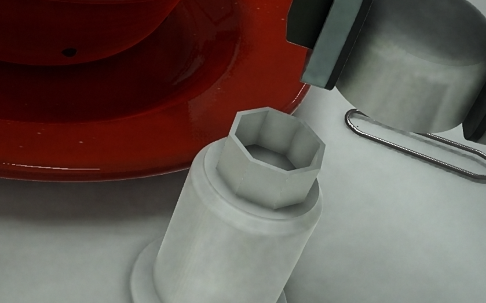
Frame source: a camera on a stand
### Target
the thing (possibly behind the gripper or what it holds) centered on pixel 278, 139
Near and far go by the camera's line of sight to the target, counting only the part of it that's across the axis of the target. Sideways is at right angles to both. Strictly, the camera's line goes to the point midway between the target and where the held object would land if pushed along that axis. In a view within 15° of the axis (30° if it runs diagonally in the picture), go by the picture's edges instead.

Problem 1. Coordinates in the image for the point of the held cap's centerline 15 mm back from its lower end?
(429, 24)

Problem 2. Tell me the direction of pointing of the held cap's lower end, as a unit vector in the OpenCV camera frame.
[-0.16, 0.64, 0.75]

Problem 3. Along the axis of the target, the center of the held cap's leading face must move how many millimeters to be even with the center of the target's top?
34 mm

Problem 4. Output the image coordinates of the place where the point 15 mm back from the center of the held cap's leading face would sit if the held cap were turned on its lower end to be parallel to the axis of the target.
(431, 20)

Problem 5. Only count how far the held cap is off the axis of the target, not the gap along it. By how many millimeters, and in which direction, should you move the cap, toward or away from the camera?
8 mm away from the camera

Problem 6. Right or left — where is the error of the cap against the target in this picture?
Right

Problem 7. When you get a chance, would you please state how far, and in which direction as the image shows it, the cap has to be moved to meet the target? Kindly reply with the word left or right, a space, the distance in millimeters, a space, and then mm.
left 19 mm

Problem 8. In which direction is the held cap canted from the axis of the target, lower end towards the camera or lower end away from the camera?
away
